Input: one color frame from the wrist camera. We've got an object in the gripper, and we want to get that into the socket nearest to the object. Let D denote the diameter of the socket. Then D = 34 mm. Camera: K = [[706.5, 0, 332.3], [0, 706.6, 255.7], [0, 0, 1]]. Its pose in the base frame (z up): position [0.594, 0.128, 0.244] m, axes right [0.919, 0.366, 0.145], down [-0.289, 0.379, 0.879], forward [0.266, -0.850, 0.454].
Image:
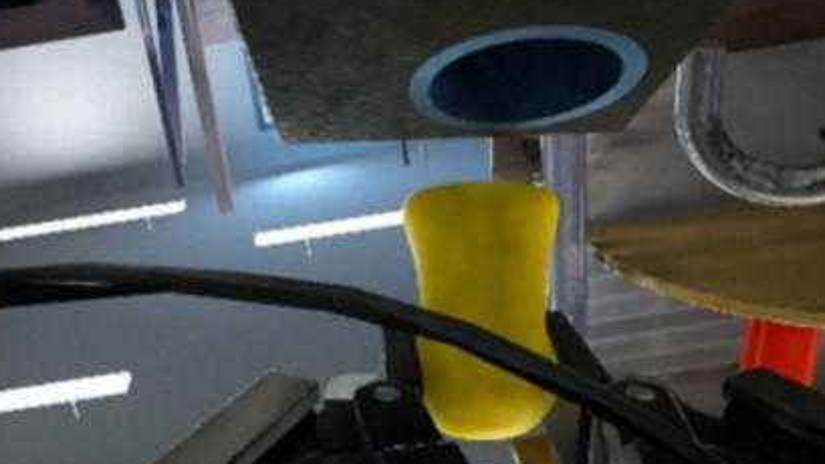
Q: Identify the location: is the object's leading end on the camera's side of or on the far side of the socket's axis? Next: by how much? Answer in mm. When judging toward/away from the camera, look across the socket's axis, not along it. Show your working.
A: Leading end at (477, 196), socket at (522, 85)
Gap along the axis ≈ 11.4 mm
Pushed straight in, it lands at (474, 147)
Its miss has a component of 56.0 px away from the camera
Scale that way ≈ 1.93 px/mm
Offset = 56.0 / 1.93 = 29.0 mm
Answer: 29.0 mm to the far side

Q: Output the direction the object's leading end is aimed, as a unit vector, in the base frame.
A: [0.32, -0.48, -0.82]

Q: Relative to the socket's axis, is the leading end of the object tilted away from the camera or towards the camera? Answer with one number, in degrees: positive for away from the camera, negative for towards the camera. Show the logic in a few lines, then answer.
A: If it were straight, the object would be seen about 73° from end-on
It's seen about 79° from end-on
Its rear end leans 79 - 73 = 6° away from the camera, so its leading end points towards the camera
Answer: -6

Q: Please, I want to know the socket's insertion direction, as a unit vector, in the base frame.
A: [0.33, -0.56, -0.76]

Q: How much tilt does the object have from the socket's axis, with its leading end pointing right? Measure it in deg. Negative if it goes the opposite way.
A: +2

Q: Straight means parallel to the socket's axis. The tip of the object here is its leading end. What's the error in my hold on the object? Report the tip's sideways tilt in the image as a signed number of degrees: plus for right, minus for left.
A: 2°

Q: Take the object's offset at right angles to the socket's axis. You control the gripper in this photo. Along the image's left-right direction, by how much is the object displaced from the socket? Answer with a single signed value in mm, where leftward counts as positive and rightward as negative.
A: +10.0 mm

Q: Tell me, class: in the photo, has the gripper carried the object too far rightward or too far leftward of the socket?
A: It has carried it too far leftward.
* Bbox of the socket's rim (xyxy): [428, 37, 622, 123]
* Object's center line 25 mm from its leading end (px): (480, 310)
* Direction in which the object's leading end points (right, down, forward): [0.00, -0.99, 0.12]
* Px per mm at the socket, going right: 5.7
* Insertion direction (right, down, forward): [-0.01, -0.98, 0.22]
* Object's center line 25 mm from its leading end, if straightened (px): (484, 309)
